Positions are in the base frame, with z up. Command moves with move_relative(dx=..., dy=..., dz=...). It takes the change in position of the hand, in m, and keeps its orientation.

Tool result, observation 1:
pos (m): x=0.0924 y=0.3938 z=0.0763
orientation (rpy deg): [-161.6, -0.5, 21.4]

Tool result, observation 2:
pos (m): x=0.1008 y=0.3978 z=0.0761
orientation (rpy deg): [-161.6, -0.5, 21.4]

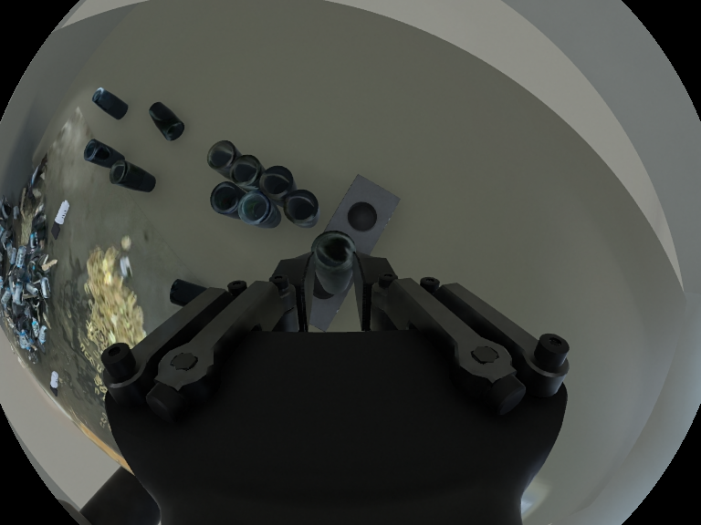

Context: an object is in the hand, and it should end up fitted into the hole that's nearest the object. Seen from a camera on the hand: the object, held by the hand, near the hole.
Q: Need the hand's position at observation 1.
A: x=0.0924 y=0.3938 z=0.0763
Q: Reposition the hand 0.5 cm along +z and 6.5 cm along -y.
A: move_relative(dx=0.0000, dy=-0.0650, dz=0.0050)
